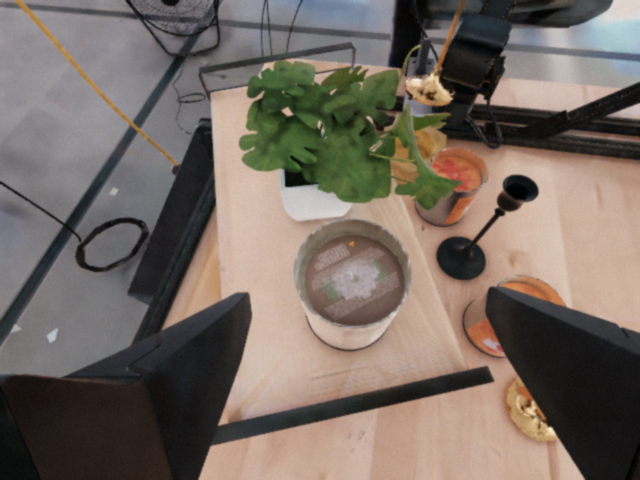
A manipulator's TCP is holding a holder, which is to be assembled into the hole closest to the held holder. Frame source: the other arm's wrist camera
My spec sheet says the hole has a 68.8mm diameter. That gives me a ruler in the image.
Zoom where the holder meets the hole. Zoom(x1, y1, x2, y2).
zoom(290, 0, 510, 220)
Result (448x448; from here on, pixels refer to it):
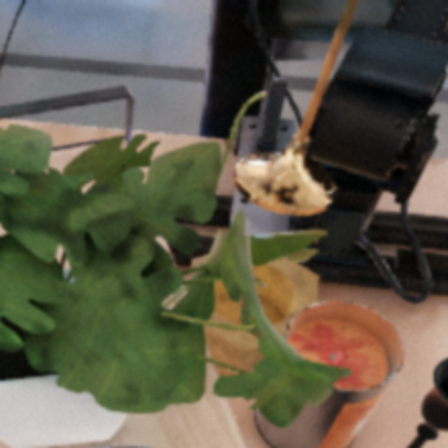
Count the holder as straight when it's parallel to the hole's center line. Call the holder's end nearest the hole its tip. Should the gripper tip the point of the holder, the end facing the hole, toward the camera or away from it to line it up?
Away from it
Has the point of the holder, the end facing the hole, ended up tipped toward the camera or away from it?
Toward the camera
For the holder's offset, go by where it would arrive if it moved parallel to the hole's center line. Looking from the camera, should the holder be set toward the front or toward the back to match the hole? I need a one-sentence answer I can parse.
It should be set toward the front.
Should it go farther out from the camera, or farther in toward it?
Farther in toward the camera, 11 mm.
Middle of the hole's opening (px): [251, 293]
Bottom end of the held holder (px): [283, 185]
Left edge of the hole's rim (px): [207, 283]
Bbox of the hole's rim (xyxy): [206, 261, 296, 327]
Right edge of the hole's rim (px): [295, 302]
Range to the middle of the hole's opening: 54.2 cm
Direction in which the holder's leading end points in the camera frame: [-0.07, 0.56, 0.83]
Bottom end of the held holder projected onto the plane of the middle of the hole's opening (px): [254, 283]
